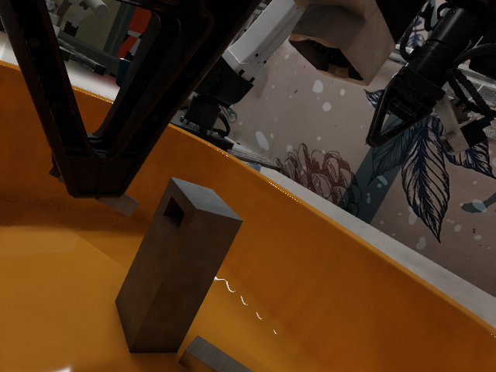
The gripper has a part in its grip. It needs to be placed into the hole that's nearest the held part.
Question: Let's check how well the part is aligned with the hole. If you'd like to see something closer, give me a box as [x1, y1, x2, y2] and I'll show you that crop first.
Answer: [90, 160, 220, 290]
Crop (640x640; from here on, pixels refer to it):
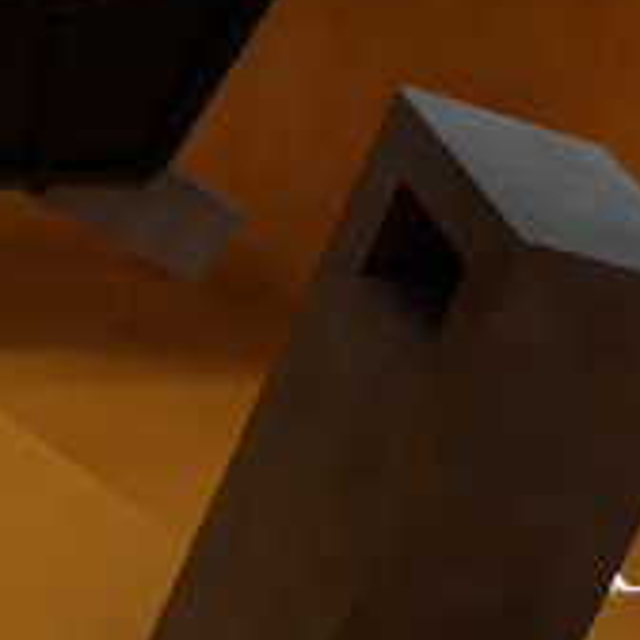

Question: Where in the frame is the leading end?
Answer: (185, 224)

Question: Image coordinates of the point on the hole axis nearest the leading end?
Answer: (231, 226)

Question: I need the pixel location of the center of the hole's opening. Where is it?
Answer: (410, 270)

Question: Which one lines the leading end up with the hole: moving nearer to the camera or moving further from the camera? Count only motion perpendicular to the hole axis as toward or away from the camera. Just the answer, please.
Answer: Nearer

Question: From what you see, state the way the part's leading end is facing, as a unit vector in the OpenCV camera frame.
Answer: [0.61, 0.47, 0.64]

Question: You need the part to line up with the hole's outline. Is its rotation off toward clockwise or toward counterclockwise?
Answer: It's off toward counterclockwise.

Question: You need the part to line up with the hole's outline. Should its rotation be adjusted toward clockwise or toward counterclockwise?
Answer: It should be adjusted toward clockwise.

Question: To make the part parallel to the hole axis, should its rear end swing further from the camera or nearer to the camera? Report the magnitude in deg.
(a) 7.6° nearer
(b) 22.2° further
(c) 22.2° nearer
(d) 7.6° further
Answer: d

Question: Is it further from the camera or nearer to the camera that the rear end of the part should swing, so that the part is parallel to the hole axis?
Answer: Further

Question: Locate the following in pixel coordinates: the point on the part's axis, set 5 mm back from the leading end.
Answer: (127, 194)

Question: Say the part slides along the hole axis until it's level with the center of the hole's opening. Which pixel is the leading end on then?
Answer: (358, 266)
